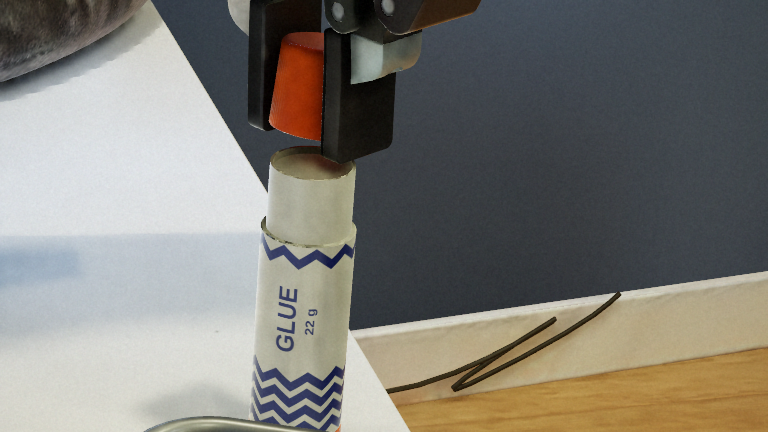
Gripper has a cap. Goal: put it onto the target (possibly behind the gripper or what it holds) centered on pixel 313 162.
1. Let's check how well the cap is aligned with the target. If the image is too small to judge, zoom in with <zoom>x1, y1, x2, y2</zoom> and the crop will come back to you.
<zoom>230, 60, 380, 210</zoom>
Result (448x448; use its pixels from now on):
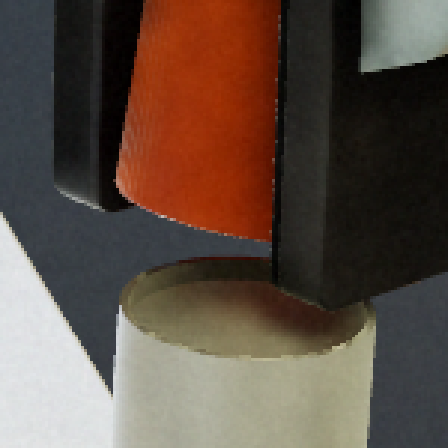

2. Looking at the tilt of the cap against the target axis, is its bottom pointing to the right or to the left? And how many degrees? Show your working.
Bottom at [260, 205]
10 mm back along its center line: [276, 101]
If it were straight, that would be at [267, 105]
The difference has a component of 9.0 px to the right
At about 10.85 px/mm, that's 9.0 / 10.85 = 0.8 mm
Its top leans asin(0.8 / 10) = 5° that way, so its bottom points to the left
=> left, 5 deg

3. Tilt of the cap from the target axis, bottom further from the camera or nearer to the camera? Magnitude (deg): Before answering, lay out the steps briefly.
If it were straight, the cap would be seen about 67° from end-on
It's seen about 76° from end-on
Its top leans 76 - 67 = 9° further from the camera, so its bottom points nearer to the camera
=> nearer, 9 deg

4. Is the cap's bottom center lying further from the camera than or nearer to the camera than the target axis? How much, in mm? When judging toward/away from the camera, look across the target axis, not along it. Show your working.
Bottom at [260, 205], target at [248, 307]
Gap along the axis ≈ 4.6 mm
Pushed straight on, it lands at [256, 250]
Its miss has a component of 57.2 px further from the camera
Scale that way ≈ 4.34 px/mm
Offset = 57.2 / 4.34 = 13.2 mm
=> further, 13.2 mm

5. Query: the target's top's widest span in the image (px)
258 px

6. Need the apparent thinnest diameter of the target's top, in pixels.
103 px

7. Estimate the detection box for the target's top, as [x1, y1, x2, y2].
[119, 255, 377, 361]

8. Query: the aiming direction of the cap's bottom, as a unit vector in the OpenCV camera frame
[-0.16, 0.95, 0.27]

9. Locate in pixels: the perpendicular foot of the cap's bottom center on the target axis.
[251, 261]
